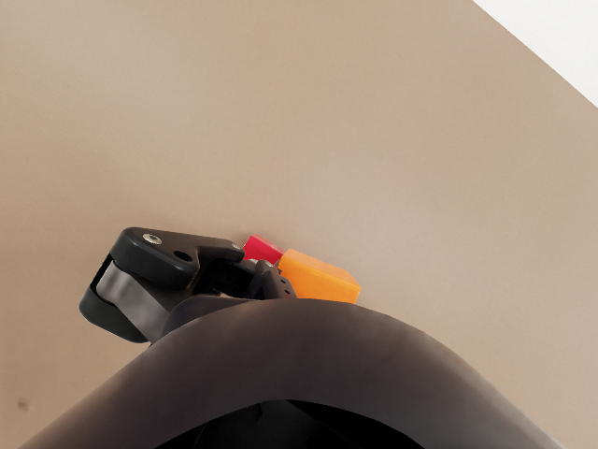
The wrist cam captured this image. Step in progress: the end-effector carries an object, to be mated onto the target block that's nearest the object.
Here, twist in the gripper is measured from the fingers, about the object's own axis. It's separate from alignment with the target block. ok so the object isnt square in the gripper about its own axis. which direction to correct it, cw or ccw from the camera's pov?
cw
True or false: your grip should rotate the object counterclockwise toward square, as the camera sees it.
False
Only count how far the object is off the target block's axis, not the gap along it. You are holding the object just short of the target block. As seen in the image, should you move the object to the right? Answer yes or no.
No
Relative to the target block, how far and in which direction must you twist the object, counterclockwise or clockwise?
Twist it 10° clockwise.
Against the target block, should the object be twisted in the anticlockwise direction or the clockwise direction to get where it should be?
clockwise
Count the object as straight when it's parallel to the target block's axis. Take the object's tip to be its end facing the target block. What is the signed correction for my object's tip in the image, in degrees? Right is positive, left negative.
-9°
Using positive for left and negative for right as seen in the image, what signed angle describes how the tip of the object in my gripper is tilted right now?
-9°
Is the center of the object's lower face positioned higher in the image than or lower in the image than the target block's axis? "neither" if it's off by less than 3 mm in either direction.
lower
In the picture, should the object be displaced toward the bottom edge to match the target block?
No
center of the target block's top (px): (260, 276)
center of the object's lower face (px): (307, 288)
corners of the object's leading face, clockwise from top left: (289, 248), (348, 271), (325, 330), (266, 306)
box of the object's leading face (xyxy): [266, 248, 348, 330]
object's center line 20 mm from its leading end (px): (306, 296)
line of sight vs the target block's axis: 12 degrees
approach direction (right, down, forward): [-0.11, 0.01, 0.99]
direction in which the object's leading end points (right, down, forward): [0.05, 0.01, 1.00]
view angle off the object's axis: 15 degrees
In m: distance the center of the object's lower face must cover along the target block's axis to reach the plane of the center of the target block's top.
Can't tell exactly from nearly end-on: roughly 0.000 to 0.021 m. A side view would settle it.
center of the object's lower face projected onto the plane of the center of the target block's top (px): (305, 286)
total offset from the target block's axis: 0.038 m
